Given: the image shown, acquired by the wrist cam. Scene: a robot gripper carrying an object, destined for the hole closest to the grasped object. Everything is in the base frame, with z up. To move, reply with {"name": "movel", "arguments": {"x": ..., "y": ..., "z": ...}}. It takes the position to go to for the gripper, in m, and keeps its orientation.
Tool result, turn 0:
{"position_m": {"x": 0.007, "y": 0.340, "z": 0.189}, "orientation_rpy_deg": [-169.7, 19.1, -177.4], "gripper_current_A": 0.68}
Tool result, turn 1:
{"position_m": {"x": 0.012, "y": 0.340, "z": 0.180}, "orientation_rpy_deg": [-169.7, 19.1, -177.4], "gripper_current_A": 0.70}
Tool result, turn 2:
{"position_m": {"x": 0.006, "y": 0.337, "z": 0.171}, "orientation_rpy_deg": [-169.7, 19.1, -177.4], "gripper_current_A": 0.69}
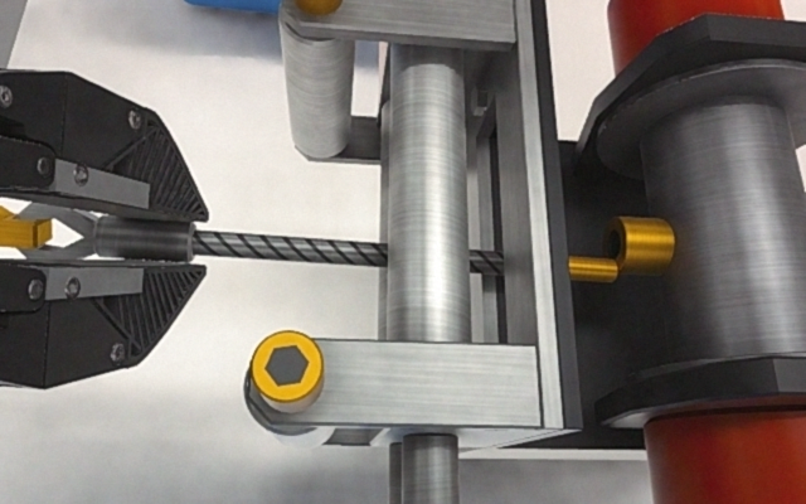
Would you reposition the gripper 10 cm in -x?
{"name": "movel", "arguments": {"x": -0.094, "y": 0.337, "z": 0.171}}

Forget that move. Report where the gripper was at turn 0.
{"x": 0.007, "y": 0.340, "z": 0.189}

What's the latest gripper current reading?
0.69 A
